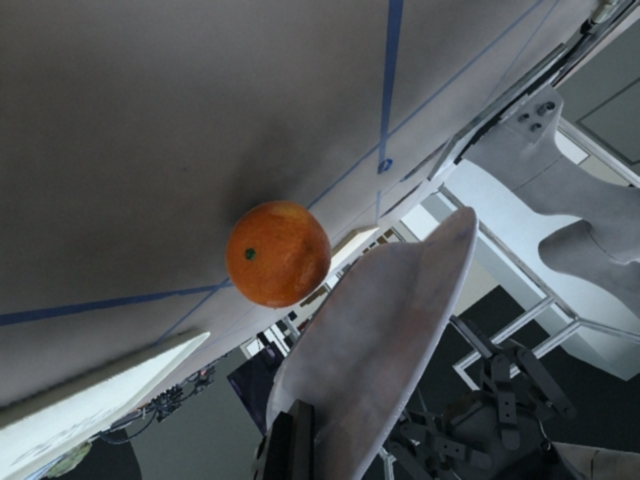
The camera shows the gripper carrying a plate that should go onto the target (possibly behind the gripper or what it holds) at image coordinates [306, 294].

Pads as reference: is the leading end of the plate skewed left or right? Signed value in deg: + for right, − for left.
-68
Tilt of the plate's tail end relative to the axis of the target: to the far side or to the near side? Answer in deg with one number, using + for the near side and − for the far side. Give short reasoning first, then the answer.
If it were straight, the plate would be seen about 92° from end-on
It's seen about 86° from end-on
Its tail end leans 92 - 86 = 6° to the near side, so its leading end points to the far side
So: +6
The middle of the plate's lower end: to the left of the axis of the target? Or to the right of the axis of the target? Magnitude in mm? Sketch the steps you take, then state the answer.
Leading end at [321, 314], target at [306, 294]
Gap along the axis ≈ 17.9 mm
Pushed straight on, it lands at [306, 295]
Its miss has a component of 0.3 px left
Scale that way ≈ 1.38 px/mm
Offset = 0.3 / 1.38 = 0.2 mm
So: Left, 0.2 mm
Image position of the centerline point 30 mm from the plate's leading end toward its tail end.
[356, 341]
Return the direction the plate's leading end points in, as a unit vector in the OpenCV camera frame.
[-0.81, -0.54, 0.24]
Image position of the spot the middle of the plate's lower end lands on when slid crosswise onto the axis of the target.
[321, 314]
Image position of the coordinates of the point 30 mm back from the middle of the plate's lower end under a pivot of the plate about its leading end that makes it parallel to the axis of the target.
[348, 350]
